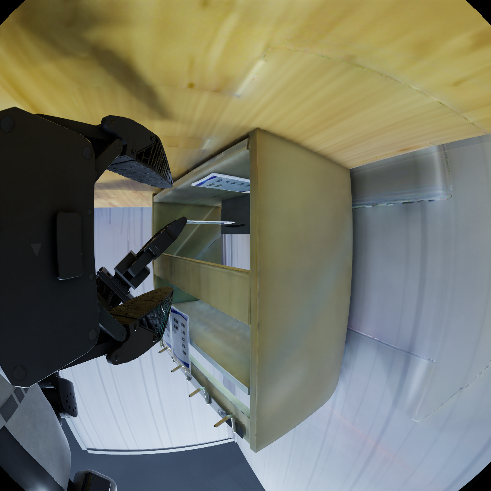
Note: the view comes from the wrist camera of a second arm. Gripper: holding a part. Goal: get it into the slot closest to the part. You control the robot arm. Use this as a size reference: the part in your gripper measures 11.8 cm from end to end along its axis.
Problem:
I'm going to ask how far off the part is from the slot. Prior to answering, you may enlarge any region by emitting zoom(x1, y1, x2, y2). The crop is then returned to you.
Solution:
zoom(150, 170, 260, 280)
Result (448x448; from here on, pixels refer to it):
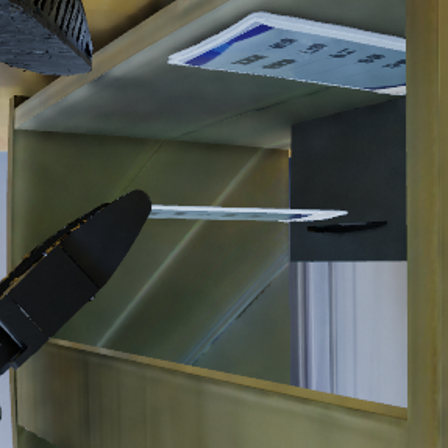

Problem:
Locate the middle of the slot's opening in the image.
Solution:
(344, 228)

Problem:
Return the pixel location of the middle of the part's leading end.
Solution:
(320, 217)

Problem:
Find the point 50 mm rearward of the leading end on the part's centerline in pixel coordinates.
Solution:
(231, 214)

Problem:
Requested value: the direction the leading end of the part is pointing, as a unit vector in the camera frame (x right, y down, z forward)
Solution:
[0.89, -0.01, 0.46]

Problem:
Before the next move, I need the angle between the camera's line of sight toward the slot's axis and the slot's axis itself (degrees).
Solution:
56°

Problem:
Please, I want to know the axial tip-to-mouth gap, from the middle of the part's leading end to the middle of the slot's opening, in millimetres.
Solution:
5.7 mm

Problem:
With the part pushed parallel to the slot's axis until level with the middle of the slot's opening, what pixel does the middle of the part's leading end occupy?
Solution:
(329, 217)

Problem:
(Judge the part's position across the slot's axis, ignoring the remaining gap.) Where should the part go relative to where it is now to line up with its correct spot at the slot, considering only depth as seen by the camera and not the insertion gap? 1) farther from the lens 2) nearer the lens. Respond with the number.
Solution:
2

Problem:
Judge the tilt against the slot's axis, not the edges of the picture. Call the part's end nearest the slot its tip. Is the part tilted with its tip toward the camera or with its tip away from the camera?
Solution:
It's tilted 9° with its tip toward the camera.

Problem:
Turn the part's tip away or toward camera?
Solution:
away

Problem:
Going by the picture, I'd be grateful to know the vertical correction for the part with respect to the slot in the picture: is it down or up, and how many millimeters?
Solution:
Down, 5.4 mm

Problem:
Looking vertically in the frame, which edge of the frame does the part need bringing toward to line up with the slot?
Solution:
The bottom edge

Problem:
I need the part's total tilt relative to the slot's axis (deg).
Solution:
9°

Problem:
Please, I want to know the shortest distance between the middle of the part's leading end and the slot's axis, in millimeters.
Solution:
16.1 mm
